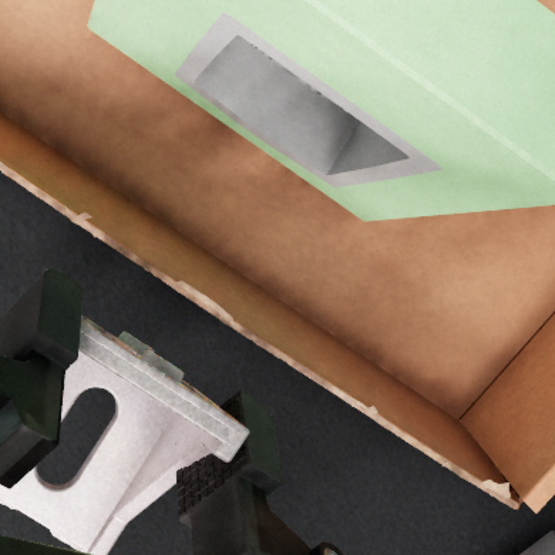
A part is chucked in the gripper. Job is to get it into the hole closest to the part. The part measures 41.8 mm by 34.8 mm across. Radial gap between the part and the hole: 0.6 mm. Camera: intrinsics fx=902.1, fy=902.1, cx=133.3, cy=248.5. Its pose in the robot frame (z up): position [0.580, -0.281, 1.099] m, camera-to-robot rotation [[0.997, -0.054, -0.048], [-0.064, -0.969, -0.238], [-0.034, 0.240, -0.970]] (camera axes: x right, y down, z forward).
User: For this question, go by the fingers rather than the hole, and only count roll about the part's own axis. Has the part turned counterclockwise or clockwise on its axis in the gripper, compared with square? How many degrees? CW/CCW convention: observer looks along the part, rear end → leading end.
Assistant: 14° counterclockwise
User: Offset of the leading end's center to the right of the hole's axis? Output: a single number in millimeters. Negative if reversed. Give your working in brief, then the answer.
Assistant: Leading end at (151, 349), hole at (287, 115)
Gap along the axis ≈ 51.1 mm
Pushed straight in, it lands at (299, 123)
Its miss has a component of 14.1 px right
Scale that way ≈ 5.28 px/mm
Offset = 14.1 / 5.28 = 2.7 mm
=> 2.7
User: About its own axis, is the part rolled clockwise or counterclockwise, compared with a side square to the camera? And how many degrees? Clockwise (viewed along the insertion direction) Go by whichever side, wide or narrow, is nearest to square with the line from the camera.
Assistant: 11° clockwise
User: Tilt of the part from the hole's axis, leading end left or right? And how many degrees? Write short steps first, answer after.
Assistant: Leading end at (151, 349)
30 mm back along its center line: (62, 487)
If it were straight, that would be at (61, 487)
The difference has a component of 1.2 px right
At about 5.47 px/mm, that's 1.2 / 5.47 = 0.2 mm
Its rear end leans asin(0.2 / 30) = 0° that way
=> 0°
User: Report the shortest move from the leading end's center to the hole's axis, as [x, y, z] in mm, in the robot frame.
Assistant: [-2.1, 1.6, -0.1]
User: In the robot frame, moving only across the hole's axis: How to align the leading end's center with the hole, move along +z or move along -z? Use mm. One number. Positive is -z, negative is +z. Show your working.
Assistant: Move right ≈ -2.7 mm, along [0.81, -0.57, 0.17]
Move to the far side ≈ -0.4 mm, along [-0.03, -0.33, -0.94]
z: -2.7 × 0.17 + -0.4 × -0.94 = -0.1 mm
=> 0.1
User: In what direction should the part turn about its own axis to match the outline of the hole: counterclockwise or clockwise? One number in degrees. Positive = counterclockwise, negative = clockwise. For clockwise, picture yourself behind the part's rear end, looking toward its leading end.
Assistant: 1
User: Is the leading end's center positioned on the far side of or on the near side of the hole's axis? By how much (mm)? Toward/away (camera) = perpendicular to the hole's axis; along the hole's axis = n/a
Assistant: 0.4 mm to the far side
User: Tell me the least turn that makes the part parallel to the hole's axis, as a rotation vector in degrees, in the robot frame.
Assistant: [0, 0, 0]
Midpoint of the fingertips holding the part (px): (133, 385)
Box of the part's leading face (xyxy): [122, 329, 186, 374]
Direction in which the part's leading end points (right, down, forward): [0.54, -0.84, 0.07]
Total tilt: 0°
